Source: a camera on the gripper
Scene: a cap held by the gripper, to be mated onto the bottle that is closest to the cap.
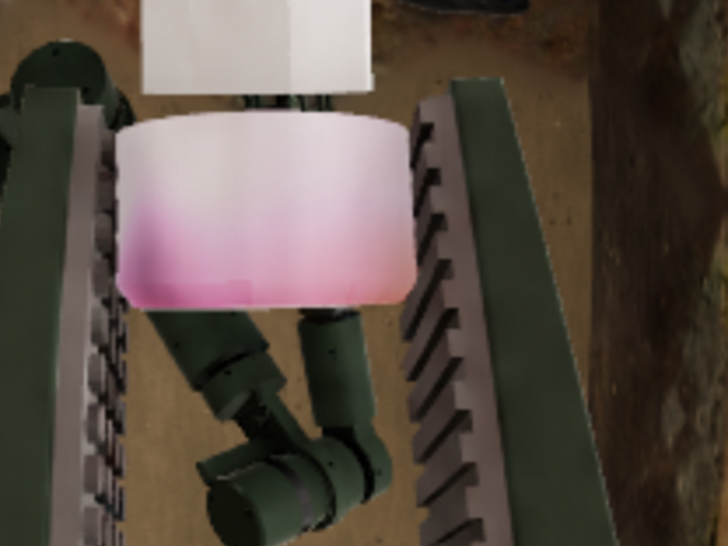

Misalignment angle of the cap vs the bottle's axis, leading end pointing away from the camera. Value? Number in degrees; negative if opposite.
14
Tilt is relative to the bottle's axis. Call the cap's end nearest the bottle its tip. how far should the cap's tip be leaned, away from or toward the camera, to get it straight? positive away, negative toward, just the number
-14°
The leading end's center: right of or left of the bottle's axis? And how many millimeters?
0.2 mm right
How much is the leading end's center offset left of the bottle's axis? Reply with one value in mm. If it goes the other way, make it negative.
-0.2
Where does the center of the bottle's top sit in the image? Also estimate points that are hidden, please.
x=259, y=92
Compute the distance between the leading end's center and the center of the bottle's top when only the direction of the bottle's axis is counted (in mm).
4.5
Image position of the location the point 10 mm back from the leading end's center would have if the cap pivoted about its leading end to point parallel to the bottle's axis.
x=265, y=243
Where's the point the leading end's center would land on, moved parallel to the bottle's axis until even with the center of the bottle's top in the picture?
x=262, y=92
